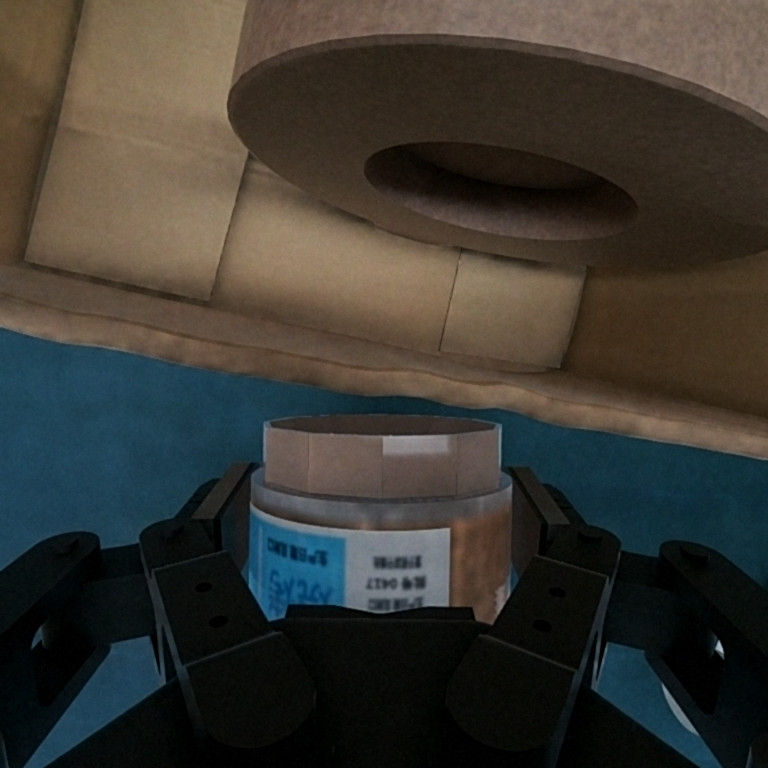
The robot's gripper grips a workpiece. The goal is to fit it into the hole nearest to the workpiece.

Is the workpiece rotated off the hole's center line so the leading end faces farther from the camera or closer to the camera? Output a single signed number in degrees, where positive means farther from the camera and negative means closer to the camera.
+3
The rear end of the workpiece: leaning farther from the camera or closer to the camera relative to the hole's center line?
Closer
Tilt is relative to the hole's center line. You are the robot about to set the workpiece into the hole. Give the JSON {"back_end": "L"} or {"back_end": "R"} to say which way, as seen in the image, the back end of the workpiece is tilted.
{"back_end": "R"}
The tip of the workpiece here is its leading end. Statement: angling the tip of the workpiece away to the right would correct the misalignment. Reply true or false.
true
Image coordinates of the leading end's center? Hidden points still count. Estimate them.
(382, 422)
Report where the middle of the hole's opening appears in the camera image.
(494, 200)
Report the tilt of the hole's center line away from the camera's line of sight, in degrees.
74°
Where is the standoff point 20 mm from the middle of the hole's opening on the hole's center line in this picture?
(476, 277)
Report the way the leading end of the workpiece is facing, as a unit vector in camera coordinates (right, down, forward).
[0.02, -1.00, -0.01]
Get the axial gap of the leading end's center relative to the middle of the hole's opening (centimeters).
6.31 cm
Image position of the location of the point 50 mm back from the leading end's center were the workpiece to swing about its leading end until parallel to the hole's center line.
(343, 595)
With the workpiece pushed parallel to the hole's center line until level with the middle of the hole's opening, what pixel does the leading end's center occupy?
(436, 187)
